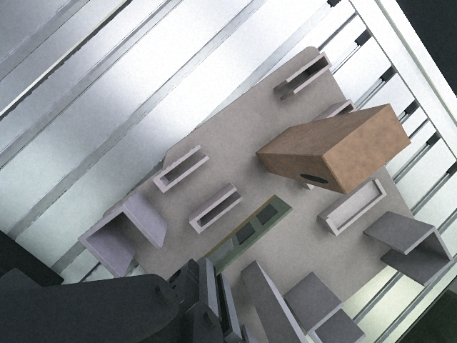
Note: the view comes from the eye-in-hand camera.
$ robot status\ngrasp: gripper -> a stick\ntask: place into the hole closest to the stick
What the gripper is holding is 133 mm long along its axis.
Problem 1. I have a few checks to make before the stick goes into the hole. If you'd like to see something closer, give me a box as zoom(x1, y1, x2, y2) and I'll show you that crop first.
zoom(170, 170, 340, 340)
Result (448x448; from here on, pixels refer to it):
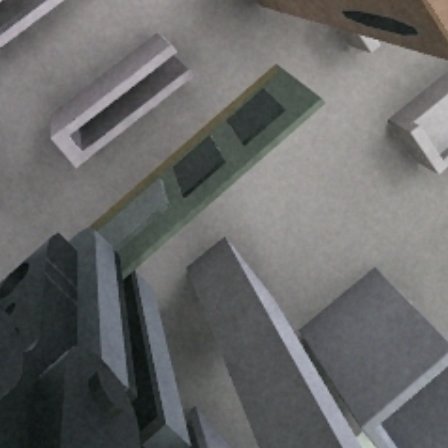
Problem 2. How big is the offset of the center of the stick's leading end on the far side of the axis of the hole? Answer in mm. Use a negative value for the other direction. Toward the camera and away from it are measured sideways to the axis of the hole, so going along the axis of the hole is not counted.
+3.8
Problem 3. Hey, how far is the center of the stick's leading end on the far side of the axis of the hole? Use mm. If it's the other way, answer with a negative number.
+3.8
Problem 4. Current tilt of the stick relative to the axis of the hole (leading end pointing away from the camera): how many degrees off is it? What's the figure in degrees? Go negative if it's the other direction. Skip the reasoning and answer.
-6
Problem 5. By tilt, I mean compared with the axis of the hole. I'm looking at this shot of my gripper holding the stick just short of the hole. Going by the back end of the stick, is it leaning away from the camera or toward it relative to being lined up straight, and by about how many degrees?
Away from the camera, 6°
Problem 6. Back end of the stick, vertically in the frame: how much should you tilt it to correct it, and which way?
3°, up
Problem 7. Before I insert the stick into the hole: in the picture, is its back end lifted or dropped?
Dropped
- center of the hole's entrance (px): (375, 21)
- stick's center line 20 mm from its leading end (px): (220, 149)
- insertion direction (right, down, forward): [0.80, -0.60, 0.07]
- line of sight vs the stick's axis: 85 deg
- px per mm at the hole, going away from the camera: 1.8
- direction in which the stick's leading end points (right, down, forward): [0.75, -0.66, -0.01]
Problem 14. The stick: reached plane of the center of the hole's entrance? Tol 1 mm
no
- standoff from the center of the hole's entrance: 17.8 mm
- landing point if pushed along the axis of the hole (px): (370, 25)
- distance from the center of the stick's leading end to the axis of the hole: 3.8 mm
